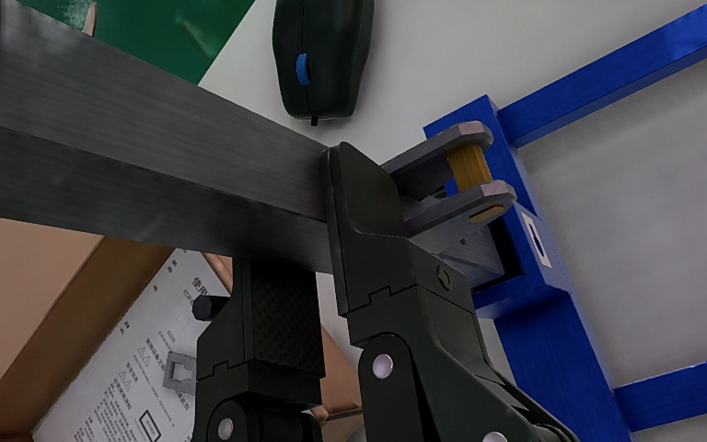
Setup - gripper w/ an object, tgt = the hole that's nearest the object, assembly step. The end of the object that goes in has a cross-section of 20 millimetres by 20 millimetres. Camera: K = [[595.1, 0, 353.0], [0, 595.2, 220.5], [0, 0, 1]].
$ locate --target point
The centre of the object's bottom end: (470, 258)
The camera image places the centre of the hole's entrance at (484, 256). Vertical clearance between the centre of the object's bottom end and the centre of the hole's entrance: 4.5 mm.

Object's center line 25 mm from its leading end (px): (438, 248)
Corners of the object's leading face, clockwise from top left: (436, 242), (486, 220), (506, 274), (453, 295)
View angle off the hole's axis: 19°
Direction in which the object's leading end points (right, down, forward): [0.55, 0.17, 0.82]
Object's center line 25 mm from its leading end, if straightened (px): (443, 248)
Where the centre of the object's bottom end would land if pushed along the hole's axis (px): (474, 259)
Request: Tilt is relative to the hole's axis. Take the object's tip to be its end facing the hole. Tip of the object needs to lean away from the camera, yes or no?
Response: Yes
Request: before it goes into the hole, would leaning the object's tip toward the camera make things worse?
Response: yes
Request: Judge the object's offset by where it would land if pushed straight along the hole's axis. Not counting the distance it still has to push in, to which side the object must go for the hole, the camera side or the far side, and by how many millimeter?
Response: To the camera side, 3.0 mm.
